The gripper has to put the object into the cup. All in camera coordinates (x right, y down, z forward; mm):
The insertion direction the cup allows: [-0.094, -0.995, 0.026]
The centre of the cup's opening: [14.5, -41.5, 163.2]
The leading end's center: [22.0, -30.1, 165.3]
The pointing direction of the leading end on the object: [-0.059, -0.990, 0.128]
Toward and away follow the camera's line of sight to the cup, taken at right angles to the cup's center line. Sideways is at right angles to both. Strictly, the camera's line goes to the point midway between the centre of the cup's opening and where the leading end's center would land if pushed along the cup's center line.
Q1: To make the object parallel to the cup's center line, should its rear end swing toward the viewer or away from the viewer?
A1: away
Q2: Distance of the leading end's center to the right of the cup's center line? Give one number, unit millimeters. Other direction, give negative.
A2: 6
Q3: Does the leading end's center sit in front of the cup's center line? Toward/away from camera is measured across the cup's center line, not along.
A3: no
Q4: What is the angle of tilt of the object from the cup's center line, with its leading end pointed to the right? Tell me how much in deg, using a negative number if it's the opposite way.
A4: 1
